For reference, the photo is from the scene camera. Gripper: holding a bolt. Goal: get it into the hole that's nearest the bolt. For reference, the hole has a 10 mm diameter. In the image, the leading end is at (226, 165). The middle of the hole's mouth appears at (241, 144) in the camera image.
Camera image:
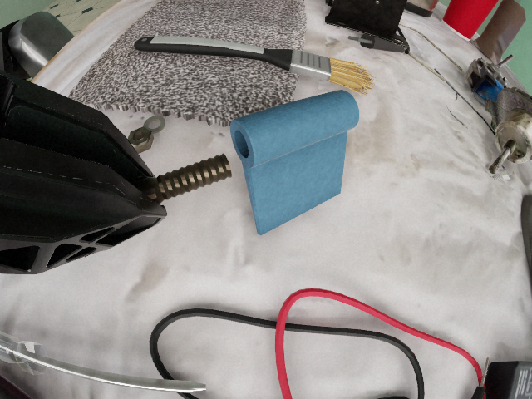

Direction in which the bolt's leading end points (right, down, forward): [0.89, -0.34, 0.30]
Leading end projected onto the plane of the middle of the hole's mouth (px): (247, 157)
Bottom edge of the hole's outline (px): (246, 158)

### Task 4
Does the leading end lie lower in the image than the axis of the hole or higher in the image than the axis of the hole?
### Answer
Lower

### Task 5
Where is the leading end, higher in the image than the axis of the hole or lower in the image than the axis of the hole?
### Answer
Lower

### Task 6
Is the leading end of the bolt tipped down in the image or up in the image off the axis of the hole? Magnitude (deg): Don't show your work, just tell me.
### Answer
4° down

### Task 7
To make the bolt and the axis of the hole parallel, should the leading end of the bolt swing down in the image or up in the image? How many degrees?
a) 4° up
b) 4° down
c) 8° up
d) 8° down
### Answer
a
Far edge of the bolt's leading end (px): (224, 166)
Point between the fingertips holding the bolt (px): (156, 199)

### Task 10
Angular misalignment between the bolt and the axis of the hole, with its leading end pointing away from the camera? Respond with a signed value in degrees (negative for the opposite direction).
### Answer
-3
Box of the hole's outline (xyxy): [234, 129, 248, 158]
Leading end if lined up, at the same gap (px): (221, 151)
